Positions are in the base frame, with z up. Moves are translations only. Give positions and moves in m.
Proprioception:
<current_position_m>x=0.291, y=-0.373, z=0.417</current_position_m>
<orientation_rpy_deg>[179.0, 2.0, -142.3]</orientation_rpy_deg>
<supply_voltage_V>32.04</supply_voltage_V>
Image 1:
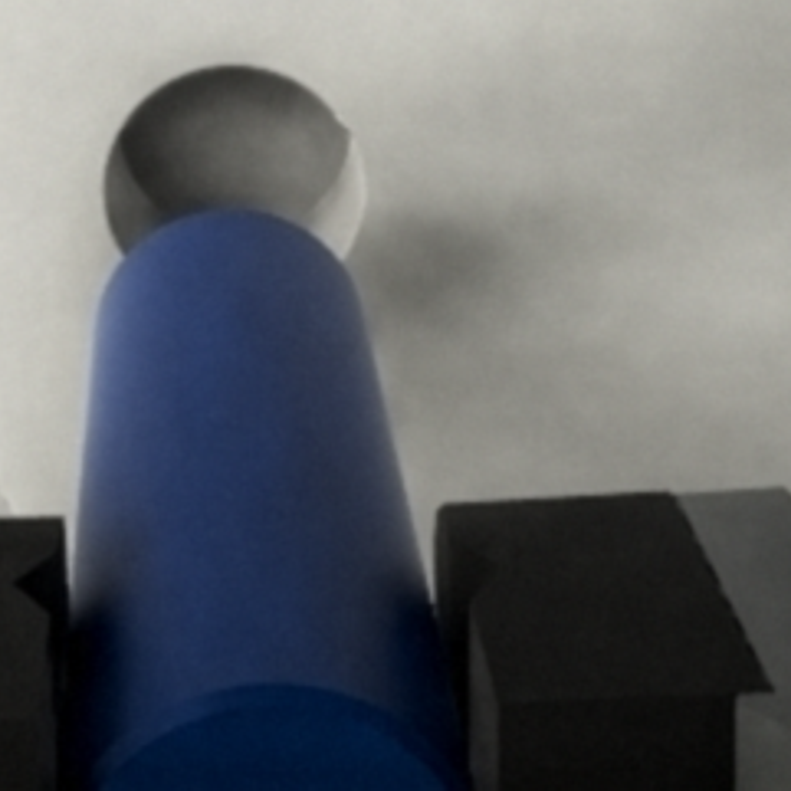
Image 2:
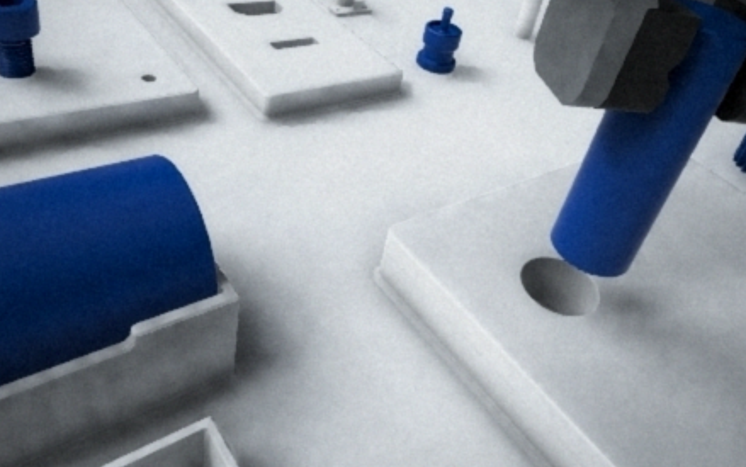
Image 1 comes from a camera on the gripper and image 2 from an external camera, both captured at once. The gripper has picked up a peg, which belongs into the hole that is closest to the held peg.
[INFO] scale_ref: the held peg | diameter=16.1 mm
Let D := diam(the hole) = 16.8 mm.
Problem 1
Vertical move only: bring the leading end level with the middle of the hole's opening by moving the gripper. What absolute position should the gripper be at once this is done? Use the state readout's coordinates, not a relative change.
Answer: x=0.291, y=-0.373, z=0.403
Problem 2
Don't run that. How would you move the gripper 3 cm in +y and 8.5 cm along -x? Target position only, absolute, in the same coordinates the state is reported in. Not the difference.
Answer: x=0.206, y=-0.343, z=0.417
